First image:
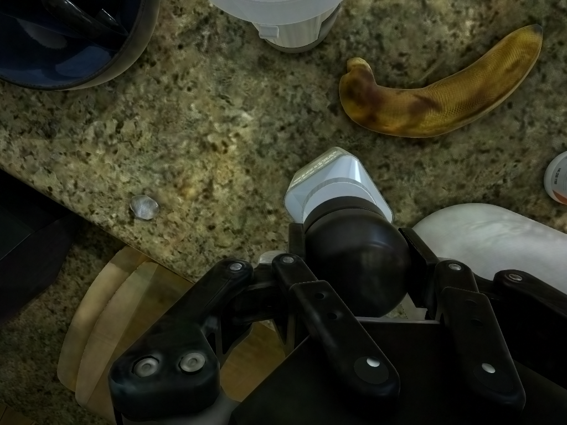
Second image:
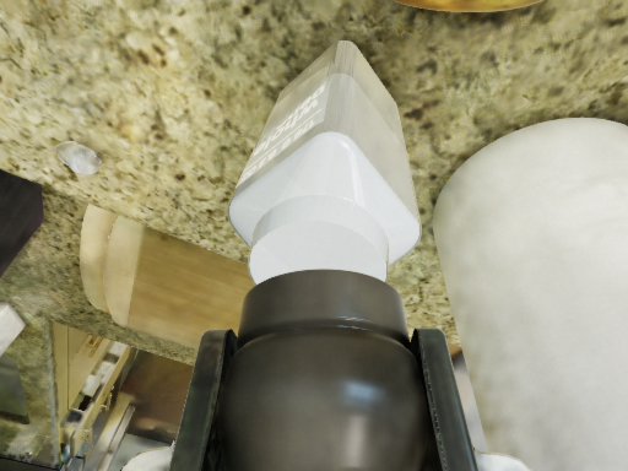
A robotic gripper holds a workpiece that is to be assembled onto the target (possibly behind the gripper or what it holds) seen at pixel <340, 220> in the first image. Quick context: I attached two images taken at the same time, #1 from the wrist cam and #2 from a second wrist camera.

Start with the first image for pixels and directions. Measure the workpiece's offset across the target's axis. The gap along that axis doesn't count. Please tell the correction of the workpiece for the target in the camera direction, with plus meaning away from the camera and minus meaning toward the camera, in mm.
-7.3 mm
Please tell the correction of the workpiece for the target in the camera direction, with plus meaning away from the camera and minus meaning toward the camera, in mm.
-7.3 mm
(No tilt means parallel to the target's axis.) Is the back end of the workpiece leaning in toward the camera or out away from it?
away
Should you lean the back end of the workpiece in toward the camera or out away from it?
toward
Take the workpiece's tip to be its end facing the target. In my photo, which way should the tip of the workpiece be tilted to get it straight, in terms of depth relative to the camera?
Away from the camera
